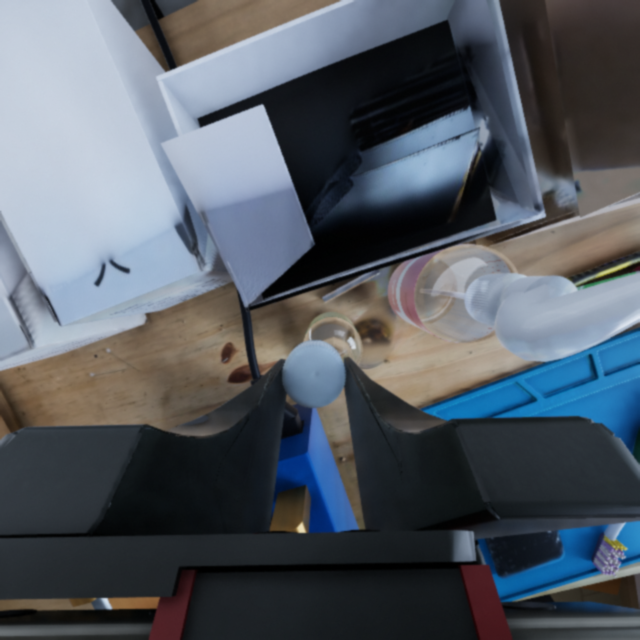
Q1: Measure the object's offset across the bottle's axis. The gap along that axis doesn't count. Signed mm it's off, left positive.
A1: 10.8 mm
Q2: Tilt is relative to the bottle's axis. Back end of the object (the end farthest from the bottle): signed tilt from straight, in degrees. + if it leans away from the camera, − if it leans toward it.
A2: -7°
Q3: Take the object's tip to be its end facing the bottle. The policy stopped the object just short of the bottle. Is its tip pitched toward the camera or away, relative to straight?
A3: Its tip is pitched away from the camera.
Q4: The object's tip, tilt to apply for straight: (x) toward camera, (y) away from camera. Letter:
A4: x
